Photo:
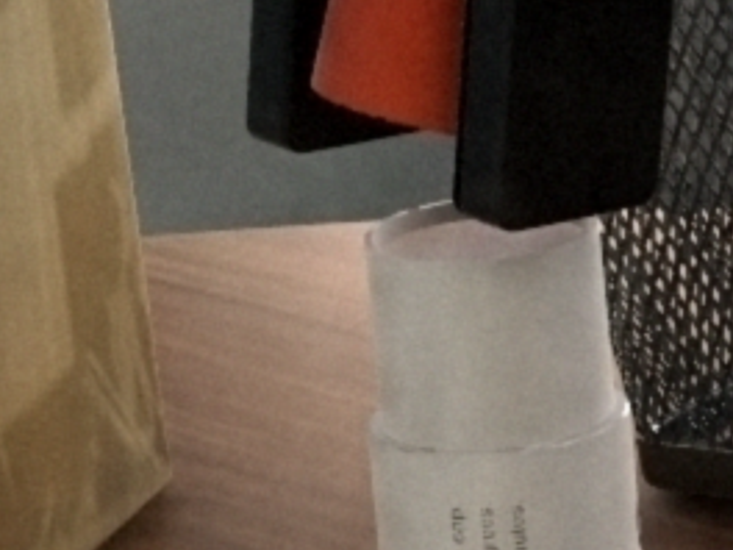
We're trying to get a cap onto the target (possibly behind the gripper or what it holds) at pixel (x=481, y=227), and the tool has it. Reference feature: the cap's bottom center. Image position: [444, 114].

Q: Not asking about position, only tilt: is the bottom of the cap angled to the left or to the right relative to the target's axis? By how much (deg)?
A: left, 17°
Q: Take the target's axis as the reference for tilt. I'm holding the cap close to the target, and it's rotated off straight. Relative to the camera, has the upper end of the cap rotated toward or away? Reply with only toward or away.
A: away
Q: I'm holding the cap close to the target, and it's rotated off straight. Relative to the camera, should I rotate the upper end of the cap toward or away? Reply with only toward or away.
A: toward
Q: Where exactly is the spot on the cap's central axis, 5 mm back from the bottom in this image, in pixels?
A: [454, 64]
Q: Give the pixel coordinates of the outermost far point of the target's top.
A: [478, 196]
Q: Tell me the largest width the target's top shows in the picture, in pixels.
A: 235 px
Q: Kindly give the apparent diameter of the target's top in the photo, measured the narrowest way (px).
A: 63 px
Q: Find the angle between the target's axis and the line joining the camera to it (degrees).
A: 74°
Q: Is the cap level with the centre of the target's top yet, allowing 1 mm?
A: no
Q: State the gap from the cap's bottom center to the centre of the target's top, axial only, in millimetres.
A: 11.4 mm
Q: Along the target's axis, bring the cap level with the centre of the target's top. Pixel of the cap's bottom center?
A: [454, 226]
